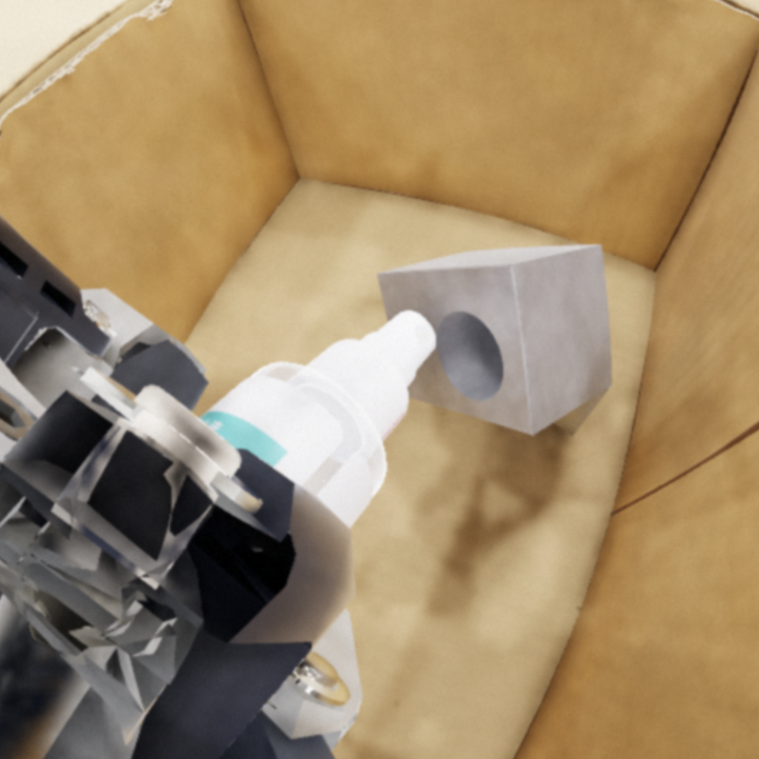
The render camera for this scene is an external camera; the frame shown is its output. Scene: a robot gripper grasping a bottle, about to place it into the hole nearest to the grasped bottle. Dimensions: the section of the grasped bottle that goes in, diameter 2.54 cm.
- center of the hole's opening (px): (468, 356)
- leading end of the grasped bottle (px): (415, 331)
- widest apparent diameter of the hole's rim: 94 px
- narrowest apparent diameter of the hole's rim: 59 px
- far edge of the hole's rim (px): (441, 365)
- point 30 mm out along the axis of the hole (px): (383, 392)
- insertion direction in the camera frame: [0.83, -0.40, 0.39]
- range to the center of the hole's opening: 13.4 cm
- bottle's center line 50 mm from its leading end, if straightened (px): (260, 391)
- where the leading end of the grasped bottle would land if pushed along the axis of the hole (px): (432, 326)

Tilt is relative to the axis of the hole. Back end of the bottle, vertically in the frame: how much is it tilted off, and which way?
17°, down

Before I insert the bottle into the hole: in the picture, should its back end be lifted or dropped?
Lifted

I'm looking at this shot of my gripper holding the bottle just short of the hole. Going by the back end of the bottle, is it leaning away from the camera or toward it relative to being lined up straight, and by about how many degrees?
Toward the camera, 15°

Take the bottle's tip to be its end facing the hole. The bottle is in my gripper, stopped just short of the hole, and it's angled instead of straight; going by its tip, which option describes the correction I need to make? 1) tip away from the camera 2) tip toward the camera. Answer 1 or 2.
2

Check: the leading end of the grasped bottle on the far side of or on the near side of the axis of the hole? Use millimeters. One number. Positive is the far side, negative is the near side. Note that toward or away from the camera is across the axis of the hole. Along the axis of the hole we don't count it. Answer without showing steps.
10.7
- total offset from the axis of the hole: 16.2 mm
